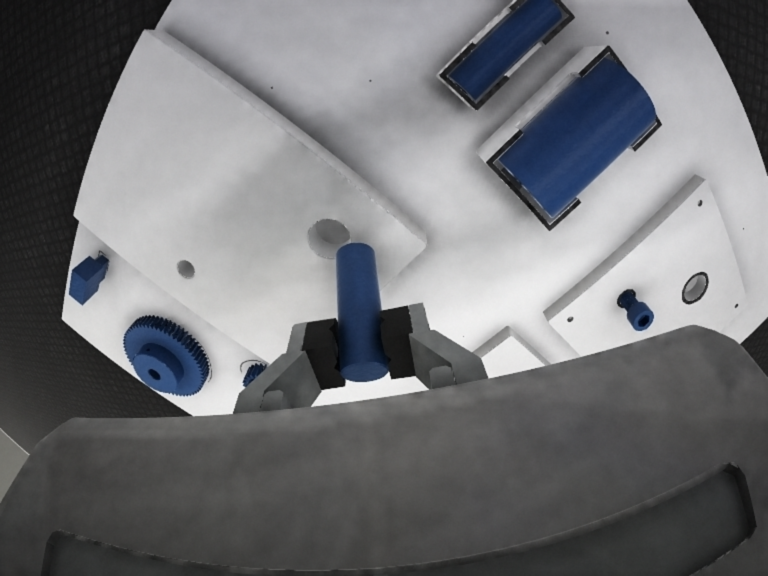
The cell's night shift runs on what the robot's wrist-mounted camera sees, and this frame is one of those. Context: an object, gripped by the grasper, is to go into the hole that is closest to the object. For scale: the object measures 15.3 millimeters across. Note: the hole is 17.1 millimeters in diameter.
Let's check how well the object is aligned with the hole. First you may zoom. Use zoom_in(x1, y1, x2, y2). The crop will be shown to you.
zoom_in(210, 180, 430, 400)
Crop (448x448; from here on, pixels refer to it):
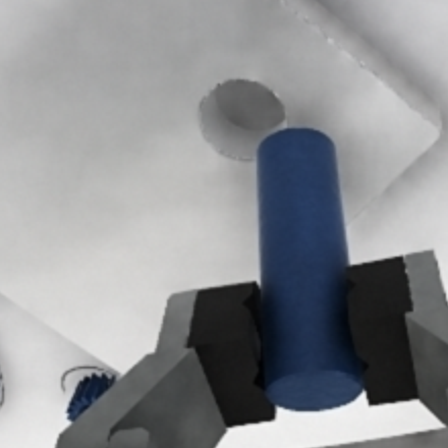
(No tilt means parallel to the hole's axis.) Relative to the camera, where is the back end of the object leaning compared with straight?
Away from the camera
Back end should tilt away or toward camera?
toward
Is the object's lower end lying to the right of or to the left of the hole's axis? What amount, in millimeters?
Right, 11.9 mm
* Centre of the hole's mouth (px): (242, 121)
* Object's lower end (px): (296, 153)
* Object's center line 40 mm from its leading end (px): (310, 342)
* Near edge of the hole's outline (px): (255, 82)
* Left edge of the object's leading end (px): (256, 148)
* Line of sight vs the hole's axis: 27 degrees
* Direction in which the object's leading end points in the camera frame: [-0.10, -0.81, 0.58]
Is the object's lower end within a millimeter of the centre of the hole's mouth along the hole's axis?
No
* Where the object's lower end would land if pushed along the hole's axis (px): (300, 137)
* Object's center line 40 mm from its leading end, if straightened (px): (264, 279)
